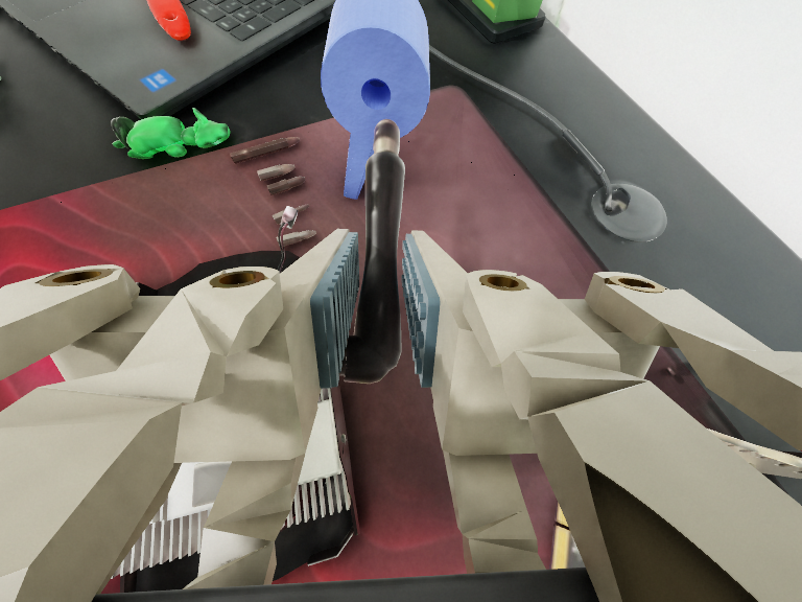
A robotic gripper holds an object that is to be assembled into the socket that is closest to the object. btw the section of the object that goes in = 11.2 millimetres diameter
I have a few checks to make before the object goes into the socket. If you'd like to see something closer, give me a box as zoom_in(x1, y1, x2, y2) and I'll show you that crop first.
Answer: zoom_in(310, 30, 480, 200)
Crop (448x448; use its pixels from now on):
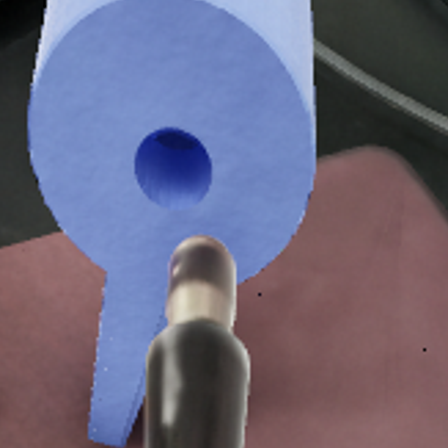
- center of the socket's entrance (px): [173, 171]
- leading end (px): [203, 261]
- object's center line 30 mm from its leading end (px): [194, 398]
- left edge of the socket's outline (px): [134, 165]
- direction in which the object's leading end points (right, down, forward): [0.02, -0.93, 0.38]
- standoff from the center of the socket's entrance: 24 mm
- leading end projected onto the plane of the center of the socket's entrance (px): [207, 164]
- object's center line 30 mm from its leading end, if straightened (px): [196, 402]
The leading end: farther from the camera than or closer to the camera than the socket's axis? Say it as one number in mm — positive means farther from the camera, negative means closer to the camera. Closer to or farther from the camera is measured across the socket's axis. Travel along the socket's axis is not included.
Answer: -2
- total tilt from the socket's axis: 2°
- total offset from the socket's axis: 6 mm
